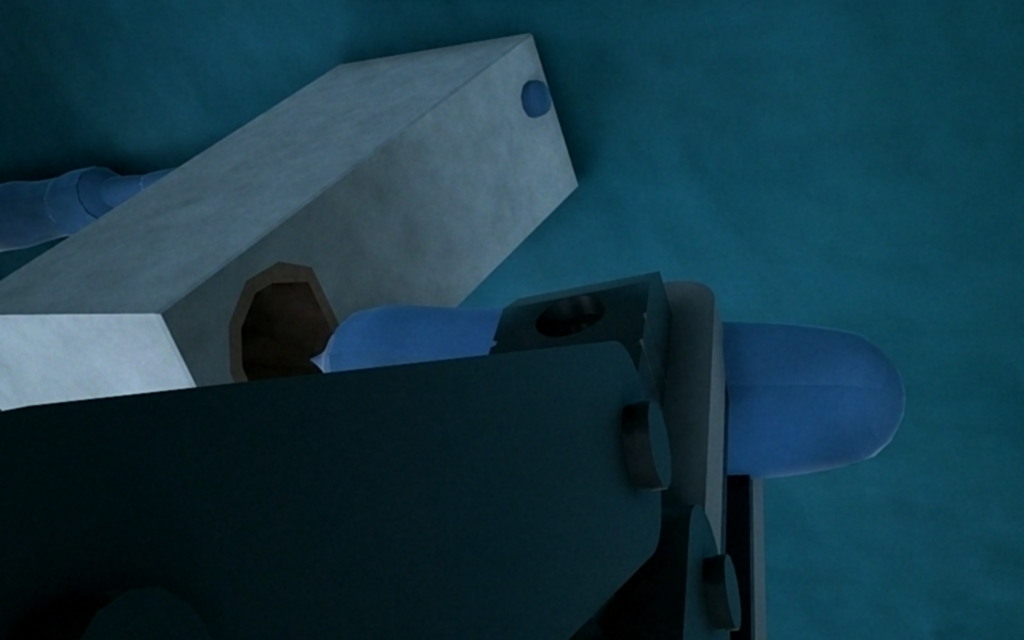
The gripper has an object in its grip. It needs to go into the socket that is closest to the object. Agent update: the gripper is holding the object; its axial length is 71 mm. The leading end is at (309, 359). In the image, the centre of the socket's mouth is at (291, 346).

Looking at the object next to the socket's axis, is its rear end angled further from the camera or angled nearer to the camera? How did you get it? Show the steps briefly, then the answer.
Leading end at (309, 359)
50 mm back along its center line: (691, 400)
If it were straight, that would be at (677, 367)
The difference has a component of 16.3 px further from the camera
At about 4.51 px/mm, that's 16.3 / 4.51 = 3.6 mm
Its rear end leans asin(3.6 / 50) = 4° that way, so its leading end points nearer to the camera
Answer: Further
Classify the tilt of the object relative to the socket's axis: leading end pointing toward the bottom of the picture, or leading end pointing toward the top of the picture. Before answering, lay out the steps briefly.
Leading end at (309, 359)
50 mm back along its center line: (691, 400)
If it were straight, that would be at (677, 367)
The difference has a component of 33.8 px toward the bottom of the picture
At about 10.0 px/mm, that's 33.8 / 10.0 = 3.4 mm
Its rear end leans asin(3.4 / 50) = 4° that way, so its leading end points toward the top of the picture
Answer: Up
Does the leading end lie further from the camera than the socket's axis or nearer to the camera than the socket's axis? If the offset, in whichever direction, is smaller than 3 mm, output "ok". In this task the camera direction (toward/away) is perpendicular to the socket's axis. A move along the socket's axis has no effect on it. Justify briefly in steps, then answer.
Leading end at (309, 359), socket at (291, 346)
Gap along the axis ≈ 7.2 mm
Pushed straight in, it lands at (268, 358)
Its miss has a component of 23.4 px nearer to the camera
Scale that way ≈ 5.71 px/mm
Offset = 23.4 / 5.71 = 4.1 mm
Answer: Nearer
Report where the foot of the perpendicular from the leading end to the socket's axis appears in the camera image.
(333, 346)
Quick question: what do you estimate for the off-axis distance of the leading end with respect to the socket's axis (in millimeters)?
4.4
